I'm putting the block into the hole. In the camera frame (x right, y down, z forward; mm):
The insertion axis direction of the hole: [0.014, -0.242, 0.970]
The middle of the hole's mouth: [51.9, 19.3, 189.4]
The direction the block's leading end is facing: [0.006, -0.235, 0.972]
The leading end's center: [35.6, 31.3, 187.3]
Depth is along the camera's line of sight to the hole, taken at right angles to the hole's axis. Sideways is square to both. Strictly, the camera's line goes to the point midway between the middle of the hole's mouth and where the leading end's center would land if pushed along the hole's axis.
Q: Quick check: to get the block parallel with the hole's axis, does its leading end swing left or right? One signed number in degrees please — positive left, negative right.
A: -0.6
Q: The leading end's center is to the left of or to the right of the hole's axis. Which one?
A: left
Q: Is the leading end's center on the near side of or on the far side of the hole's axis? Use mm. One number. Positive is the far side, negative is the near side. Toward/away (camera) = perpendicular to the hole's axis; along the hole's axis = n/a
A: 1.3
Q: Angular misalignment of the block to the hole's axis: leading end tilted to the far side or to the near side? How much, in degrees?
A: far side, 0.1°
